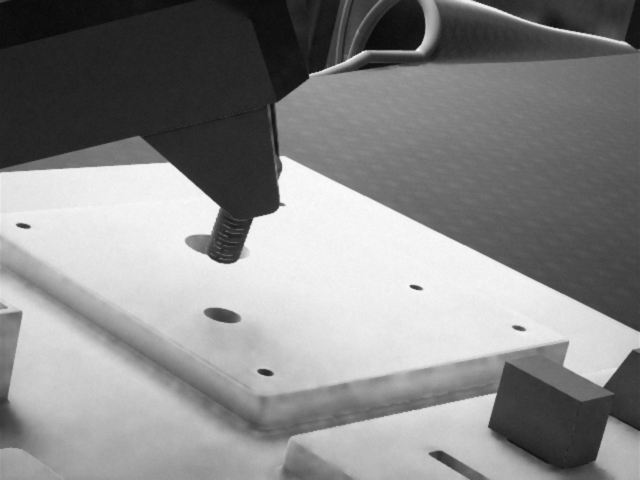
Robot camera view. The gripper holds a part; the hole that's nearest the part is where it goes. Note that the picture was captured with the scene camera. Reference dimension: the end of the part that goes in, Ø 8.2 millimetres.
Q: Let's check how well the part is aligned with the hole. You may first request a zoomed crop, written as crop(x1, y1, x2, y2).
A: crop(120, 220, 300, 400)
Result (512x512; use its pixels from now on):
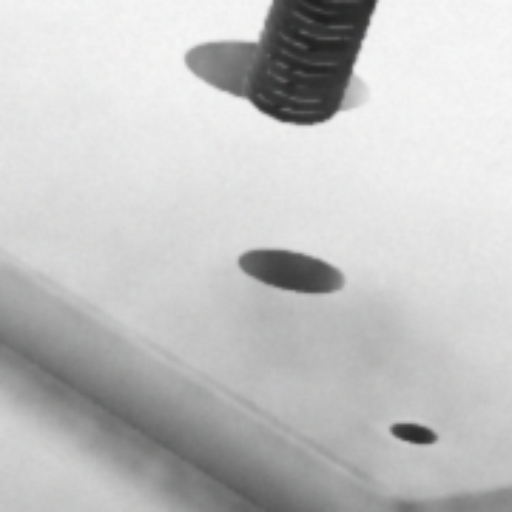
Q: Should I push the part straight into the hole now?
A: No. Tilt the part's rear end 6.4 degrees left and 14.7 degrees farther from the camera, pivoting on its leading end. Shift the part 3.2 mm right and 8.4 mm closer to the camera. Then push it straight in.
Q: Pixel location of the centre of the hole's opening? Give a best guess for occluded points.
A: [292, 269]
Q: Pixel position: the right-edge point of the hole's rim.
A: [345, 281]
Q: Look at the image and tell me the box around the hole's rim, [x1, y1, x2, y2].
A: [239, 248, 345, 291]
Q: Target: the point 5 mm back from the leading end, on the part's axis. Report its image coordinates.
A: [307, 50]
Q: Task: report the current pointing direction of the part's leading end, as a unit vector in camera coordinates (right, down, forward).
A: [-0.31, 0.79, 0.53]
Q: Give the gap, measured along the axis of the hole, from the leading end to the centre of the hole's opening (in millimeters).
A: 11.8
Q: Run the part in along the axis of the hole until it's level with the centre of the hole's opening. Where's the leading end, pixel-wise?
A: [262, 227]
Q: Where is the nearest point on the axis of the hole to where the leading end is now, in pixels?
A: [321, 137]
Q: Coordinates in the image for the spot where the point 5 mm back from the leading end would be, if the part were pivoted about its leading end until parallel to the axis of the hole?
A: [302, 41]
